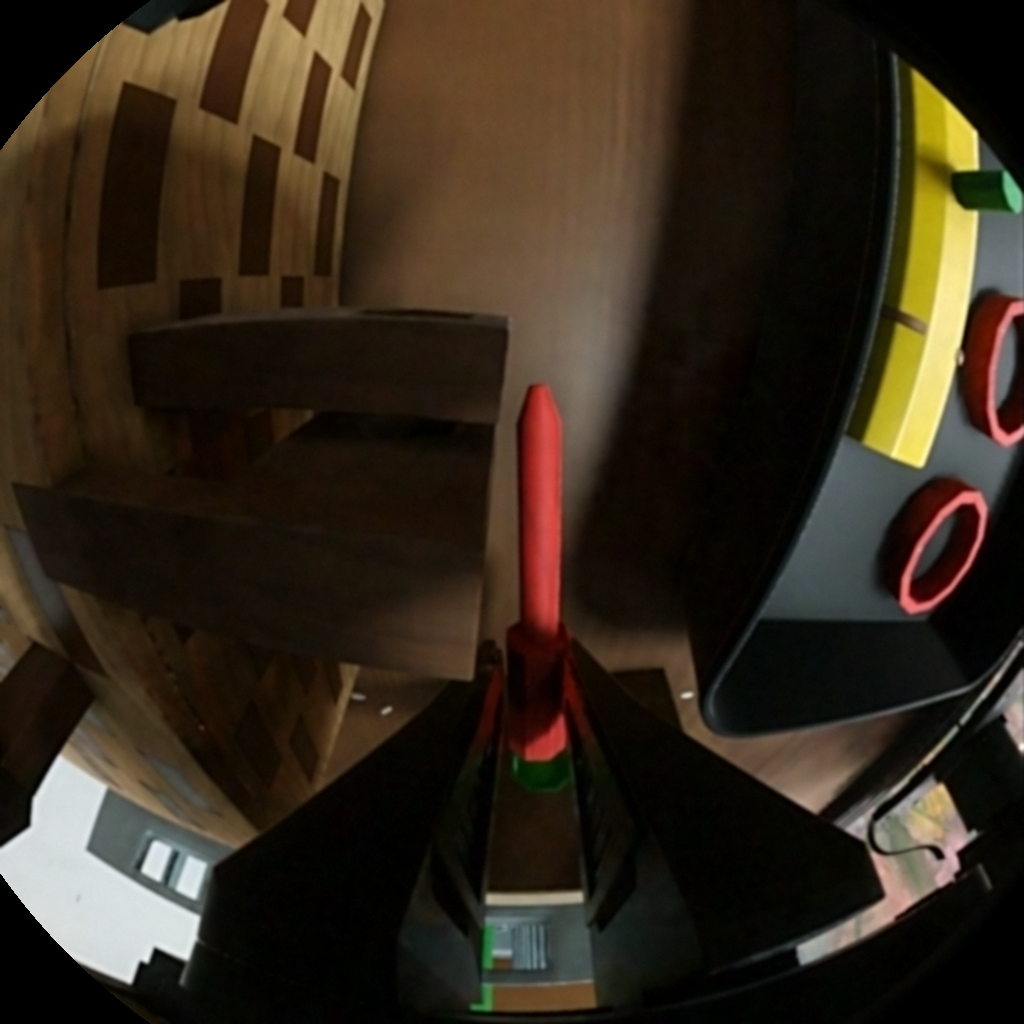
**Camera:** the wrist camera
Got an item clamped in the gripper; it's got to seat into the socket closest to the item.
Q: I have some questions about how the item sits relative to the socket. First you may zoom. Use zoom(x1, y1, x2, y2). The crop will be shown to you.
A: zoom(380, 570, 630, 820)
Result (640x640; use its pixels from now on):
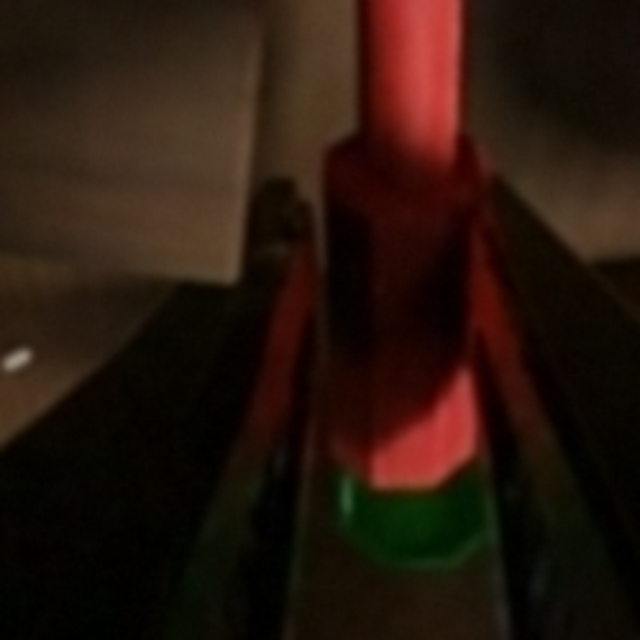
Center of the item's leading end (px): [401, 439]
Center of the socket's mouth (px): [418, 496]
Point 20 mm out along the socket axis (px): [423, 403]
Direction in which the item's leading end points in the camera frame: [0.02, 0.95, 0.32]
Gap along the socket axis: 13.3 mm
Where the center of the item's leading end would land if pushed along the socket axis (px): [399, 497]
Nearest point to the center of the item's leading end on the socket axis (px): [421, 437]
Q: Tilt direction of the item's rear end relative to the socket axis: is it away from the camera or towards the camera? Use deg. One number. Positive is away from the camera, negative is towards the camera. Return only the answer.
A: 10
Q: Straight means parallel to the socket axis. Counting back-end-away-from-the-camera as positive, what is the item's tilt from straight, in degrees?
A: 10 degrees
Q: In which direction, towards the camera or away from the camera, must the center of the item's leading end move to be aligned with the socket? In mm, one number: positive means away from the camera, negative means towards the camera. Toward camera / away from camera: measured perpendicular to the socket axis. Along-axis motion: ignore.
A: 0.2
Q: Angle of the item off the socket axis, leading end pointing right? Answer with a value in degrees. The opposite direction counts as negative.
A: 0
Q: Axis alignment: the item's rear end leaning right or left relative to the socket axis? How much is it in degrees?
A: 0°
